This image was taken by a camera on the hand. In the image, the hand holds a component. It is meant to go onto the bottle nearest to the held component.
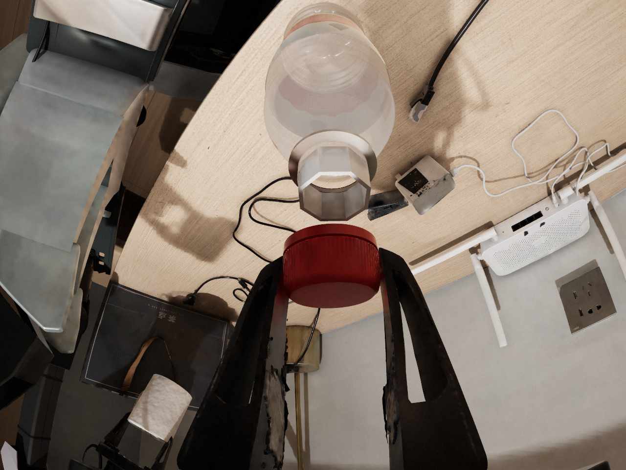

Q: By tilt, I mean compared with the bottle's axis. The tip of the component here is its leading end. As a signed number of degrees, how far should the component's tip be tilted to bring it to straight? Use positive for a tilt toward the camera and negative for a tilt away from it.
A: -7.9°
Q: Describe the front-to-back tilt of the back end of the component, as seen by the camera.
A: Leaning away from the camera
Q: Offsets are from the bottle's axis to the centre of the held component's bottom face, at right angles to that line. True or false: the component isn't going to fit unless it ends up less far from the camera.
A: True
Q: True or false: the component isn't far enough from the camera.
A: False
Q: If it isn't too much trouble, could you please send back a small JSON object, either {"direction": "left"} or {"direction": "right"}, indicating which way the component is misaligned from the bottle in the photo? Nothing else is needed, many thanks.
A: {"direction": "left"}
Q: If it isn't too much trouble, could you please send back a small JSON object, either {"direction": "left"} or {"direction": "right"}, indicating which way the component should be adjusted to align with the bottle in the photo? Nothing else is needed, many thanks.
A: {"direction": "right"}
